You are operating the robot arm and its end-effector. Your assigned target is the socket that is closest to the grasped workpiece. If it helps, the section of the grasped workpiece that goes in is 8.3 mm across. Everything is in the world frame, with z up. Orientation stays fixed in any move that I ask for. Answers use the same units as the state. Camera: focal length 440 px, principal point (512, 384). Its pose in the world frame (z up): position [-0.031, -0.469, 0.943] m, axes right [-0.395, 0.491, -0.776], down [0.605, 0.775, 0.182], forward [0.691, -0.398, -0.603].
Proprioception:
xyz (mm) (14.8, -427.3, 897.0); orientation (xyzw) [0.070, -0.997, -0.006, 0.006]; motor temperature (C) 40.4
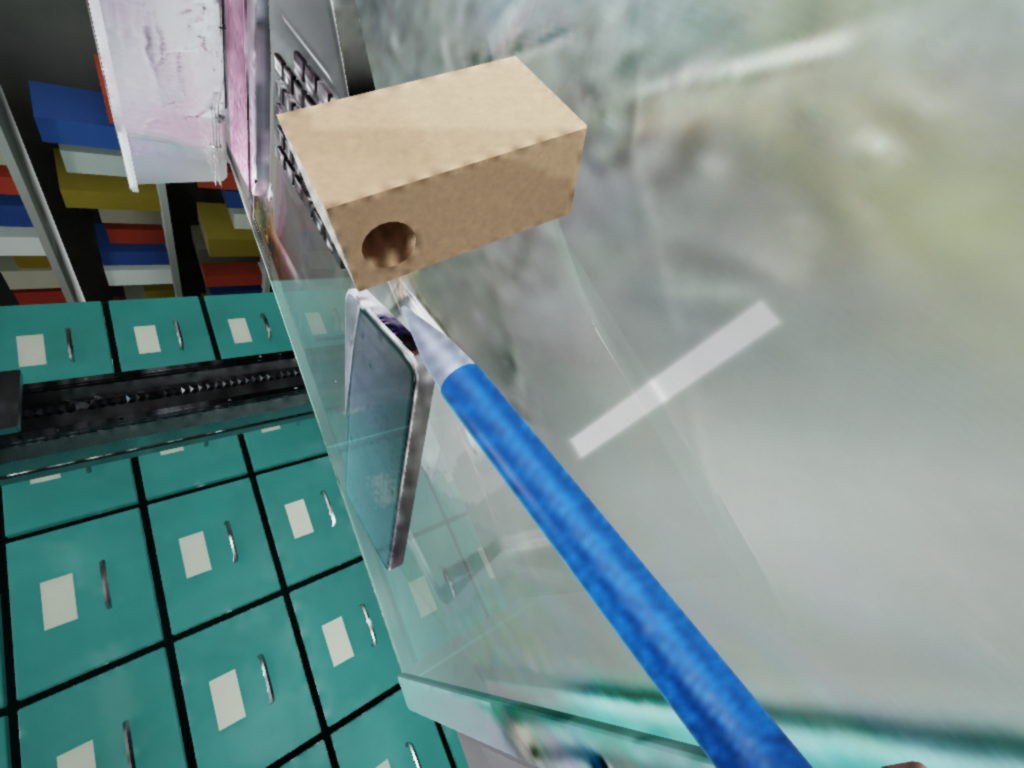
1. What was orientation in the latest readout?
[0.070, -0.997, -0.006, 0.006]
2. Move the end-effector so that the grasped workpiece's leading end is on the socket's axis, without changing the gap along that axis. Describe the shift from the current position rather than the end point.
(1.9, 0.0, -6.1)
